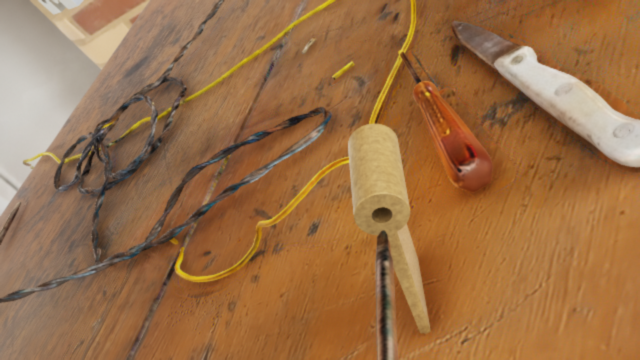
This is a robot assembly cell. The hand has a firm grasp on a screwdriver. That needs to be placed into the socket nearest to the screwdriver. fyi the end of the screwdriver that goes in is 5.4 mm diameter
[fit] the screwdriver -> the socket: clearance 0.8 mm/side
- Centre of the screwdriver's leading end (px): (383, 231)
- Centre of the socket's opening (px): (382, 215)
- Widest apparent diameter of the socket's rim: 21 px
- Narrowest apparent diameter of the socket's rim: 16 px
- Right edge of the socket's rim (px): (392, 213)
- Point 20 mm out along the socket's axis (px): (387, 257)
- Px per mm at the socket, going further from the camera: 2.2
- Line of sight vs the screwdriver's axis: 33.2°
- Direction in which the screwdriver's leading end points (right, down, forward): [0.06, -0.49, 0.87]
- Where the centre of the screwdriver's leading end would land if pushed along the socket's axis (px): (381, 215)
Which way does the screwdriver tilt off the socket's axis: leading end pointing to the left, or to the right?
Right
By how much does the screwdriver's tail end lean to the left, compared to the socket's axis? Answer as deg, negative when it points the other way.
2.8
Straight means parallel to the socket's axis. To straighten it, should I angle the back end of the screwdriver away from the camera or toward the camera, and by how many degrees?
Away from the camera, 10.1 degrees
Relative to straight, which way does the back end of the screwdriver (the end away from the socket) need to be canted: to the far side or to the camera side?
Far side
